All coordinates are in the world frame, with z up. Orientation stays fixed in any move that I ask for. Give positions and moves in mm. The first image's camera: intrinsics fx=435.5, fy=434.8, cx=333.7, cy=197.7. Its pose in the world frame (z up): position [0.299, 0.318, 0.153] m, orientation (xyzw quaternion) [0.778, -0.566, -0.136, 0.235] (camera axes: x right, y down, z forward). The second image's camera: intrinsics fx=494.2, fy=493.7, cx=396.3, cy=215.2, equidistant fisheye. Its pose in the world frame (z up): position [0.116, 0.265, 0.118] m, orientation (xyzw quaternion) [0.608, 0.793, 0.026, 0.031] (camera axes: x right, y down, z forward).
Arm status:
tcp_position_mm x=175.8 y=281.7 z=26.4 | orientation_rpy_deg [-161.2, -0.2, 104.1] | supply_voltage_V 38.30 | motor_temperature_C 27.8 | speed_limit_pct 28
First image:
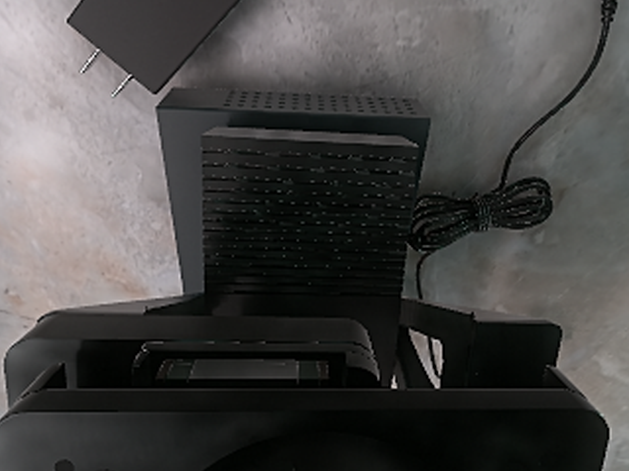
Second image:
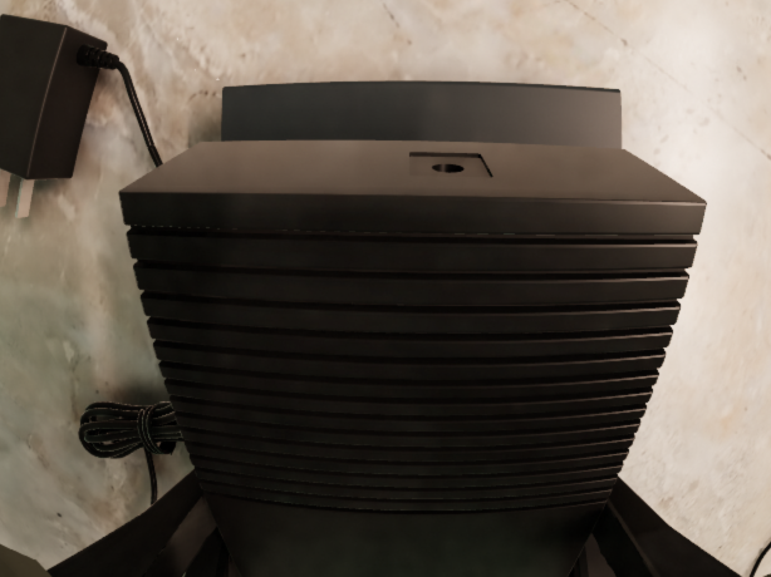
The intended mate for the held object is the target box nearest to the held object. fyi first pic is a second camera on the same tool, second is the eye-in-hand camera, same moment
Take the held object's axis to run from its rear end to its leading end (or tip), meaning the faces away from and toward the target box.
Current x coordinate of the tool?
175.8
